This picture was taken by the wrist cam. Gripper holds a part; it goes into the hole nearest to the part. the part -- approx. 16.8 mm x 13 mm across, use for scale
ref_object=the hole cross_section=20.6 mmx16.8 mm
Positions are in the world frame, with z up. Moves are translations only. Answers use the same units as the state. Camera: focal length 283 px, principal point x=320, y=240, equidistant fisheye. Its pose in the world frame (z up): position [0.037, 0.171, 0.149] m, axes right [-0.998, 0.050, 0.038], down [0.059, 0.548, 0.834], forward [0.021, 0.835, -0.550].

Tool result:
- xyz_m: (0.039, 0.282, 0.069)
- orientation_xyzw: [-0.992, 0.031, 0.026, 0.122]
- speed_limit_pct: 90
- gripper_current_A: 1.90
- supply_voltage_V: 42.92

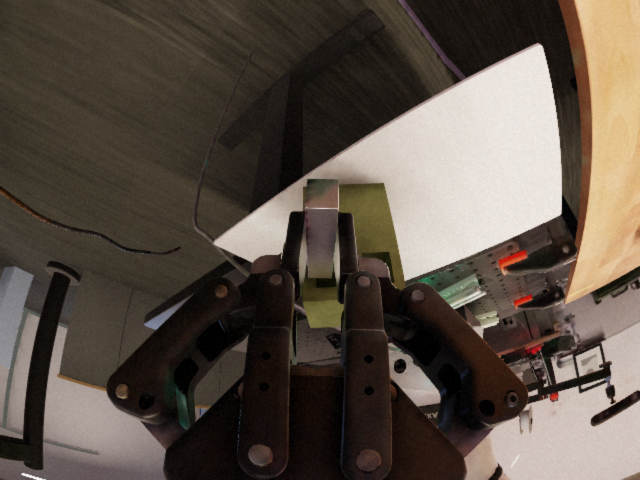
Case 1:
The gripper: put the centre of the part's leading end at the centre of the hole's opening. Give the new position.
(0.035, 0.286, 0.071)
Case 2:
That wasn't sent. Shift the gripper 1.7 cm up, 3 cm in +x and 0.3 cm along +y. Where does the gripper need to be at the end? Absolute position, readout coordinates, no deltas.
(0.069, 0.285, 0.086)
